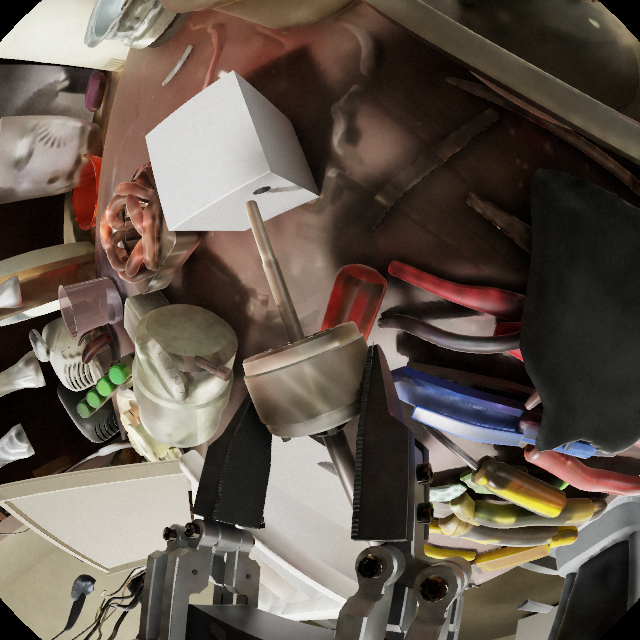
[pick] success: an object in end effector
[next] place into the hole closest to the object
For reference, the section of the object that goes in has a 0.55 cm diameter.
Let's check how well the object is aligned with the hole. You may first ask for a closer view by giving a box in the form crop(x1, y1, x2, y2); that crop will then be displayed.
crop(210, 180, 330, 300)
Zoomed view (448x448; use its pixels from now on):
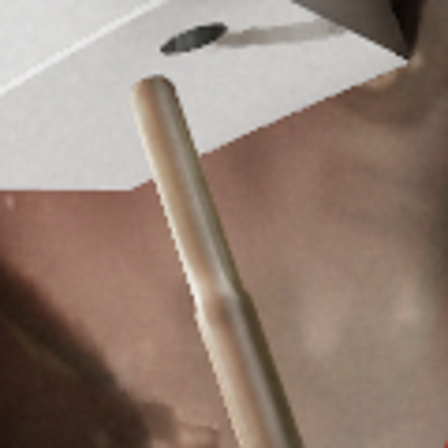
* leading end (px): (149, 85)
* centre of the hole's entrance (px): (193, 39)
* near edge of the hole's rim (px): (191, 28)
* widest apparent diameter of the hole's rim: 70 px
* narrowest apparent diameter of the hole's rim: 21 px
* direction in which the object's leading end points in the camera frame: [-0.34, -0.94, 0.02]
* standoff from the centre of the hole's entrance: 4 mm
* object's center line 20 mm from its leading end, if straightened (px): (213, 266)
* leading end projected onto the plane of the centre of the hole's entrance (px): (136, 48)
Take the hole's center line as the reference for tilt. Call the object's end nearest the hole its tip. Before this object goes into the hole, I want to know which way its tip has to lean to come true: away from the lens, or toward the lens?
Toward the lens
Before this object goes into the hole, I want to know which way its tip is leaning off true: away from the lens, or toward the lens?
Away from the lens
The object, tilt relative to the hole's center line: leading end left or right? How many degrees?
1 degree right
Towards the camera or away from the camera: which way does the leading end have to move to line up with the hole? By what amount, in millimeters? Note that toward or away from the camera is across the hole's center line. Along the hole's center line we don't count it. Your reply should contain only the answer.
4 mm away
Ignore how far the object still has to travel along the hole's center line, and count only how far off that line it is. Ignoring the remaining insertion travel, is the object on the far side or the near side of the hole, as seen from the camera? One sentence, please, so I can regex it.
It is on the near side.
